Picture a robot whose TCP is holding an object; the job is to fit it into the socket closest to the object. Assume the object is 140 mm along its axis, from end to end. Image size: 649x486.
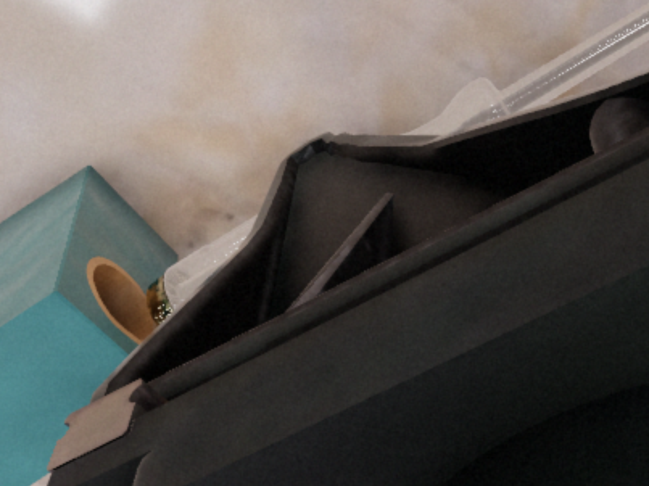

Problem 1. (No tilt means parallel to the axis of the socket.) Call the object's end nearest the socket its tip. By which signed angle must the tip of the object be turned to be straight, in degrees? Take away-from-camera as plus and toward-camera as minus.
-6°
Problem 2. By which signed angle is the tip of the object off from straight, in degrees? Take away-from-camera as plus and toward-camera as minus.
+6°
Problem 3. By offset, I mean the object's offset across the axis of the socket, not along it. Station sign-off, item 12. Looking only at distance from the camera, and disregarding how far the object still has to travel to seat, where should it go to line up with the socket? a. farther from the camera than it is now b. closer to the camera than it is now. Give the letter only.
b
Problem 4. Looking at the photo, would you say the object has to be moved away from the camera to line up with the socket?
No
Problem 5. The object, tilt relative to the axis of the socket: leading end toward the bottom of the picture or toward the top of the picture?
Up
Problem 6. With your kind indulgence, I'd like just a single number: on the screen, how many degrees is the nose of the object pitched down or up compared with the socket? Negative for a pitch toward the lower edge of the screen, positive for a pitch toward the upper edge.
+2°
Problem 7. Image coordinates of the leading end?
(164,315)
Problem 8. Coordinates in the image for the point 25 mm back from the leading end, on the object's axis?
(273,249)
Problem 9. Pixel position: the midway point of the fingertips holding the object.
(387,166)
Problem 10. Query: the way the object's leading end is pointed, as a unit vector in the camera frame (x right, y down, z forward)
[-0.85, 0.50, 0.13]
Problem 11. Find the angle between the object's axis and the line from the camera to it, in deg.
62
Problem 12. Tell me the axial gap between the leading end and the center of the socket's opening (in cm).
0.24
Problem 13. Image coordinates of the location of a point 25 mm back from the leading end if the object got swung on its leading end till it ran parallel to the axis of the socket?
(275,243)
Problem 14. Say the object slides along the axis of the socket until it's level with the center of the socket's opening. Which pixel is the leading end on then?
(153,322)
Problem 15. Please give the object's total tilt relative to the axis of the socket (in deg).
6
